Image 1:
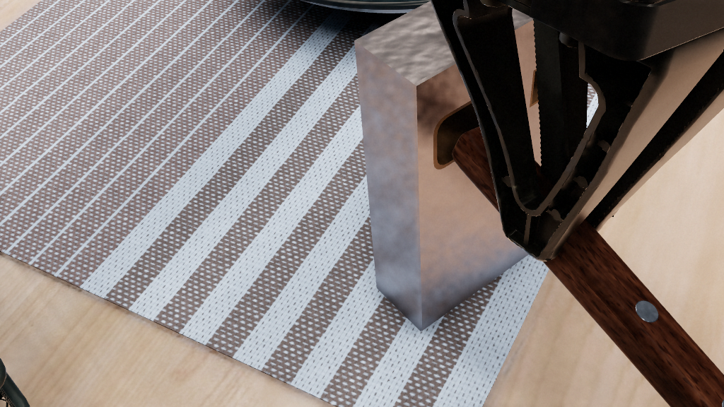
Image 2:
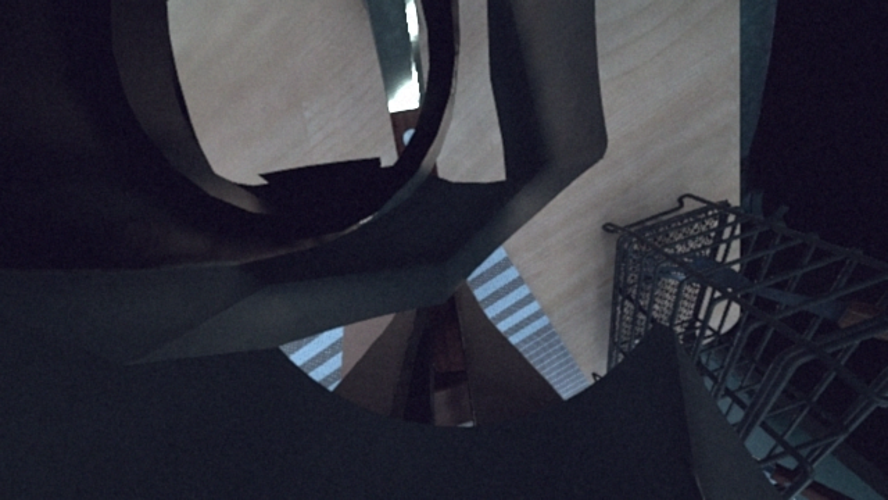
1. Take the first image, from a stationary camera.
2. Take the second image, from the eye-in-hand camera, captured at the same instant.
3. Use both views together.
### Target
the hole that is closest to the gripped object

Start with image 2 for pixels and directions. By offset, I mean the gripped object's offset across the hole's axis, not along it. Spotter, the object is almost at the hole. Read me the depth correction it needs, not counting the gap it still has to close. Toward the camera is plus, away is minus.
-2.3 mm
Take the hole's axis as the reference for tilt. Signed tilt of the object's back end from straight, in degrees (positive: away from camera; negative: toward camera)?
+15°
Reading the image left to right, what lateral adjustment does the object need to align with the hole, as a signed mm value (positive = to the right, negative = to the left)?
-2.2 mm
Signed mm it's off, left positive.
-2.2 mm
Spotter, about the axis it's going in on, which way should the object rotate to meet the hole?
Counterclockwise
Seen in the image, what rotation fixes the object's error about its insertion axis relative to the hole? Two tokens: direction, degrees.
anticlockwise 12
